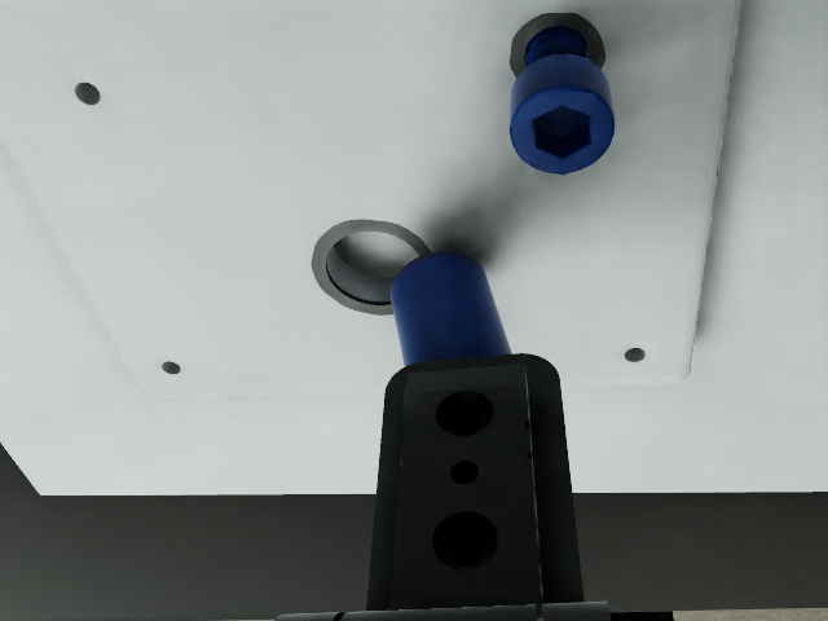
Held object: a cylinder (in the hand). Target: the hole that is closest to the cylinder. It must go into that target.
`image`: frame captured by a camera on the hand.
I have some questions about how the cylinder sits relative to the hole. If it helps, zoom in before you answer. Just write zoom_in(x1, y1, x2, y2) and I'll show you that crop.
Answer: zoom_in(260, 80, 620, 440)
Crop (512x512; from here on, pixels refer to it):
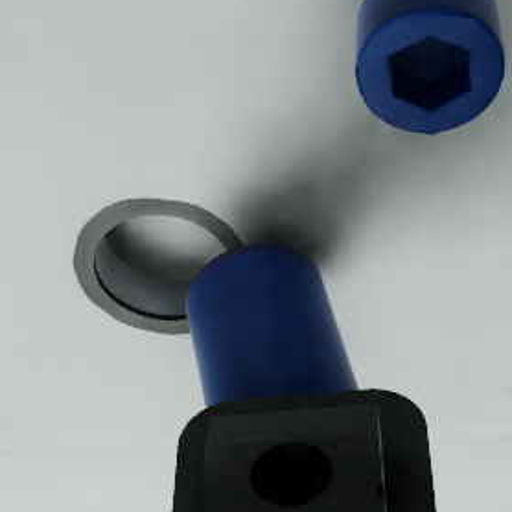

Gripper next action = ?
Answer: Tilt the cylinder's back end 13° to the left and 4° away from the viewer, pivoting on its leading end. Move the cylinder 11.1 mm to the left and 3.0 mm away from the viewer. Then slide it straight in.

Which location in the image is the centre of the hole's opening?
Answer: (163, 269)

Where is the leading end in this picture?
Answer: (254, 295)

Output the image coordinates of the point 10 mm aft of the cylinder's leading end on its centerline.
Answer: (269, 353)

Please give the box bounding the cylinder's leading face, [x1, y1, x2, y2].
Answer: [185, 240, 322, 347]

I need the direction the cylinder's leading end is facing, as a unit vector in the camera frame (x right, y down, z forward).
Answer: [-0.15, -0.66, 0.73]

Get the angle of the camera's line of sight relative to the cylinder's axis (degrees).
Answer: 42

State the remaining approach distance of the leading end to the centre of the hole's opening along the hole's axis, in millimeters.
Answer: 5.7 mm

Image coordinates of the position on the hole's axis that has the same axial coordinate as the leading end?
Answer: (157, 302)

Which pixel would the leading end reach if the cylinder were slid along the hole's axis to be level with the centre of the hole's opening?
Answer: (256, 263)

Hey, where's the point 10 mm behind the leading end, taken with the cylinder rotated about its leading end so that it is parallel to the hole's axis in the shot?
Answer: (248, 357)
